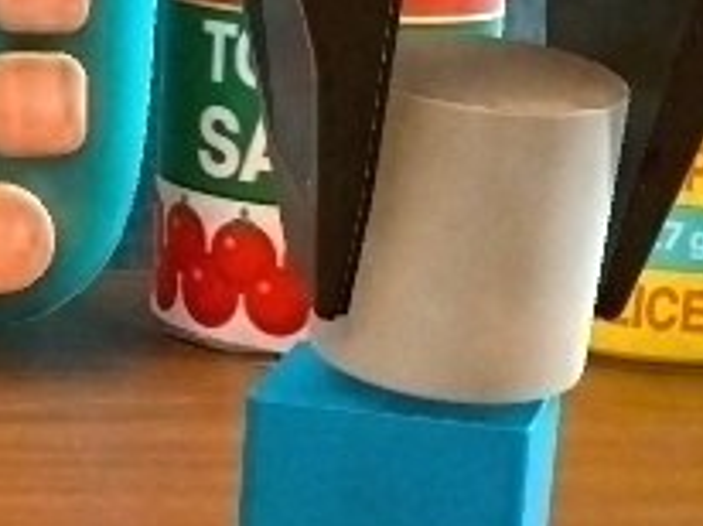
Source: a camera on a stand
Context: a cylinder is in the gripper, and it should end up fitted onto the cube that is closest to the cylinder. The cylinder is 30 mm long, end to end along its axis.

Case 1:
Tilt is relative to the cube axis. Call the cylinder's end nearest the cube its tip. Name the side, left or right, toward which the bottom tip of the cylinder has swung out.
left
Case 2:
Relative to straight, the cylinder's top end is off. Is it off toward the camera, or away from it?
toward
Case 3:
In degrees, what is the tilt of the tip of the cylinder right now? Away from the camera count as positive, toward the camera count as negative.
+7°
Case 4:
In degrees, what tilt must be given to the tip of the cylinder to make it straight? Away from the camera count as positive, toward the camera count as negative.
-7°
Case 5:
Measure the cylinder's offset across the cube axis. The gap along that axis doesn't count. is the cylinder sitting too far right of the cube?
yes
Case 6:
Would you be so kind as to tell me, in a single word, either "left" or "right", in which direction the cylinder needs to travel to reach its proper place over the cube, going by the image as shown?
left
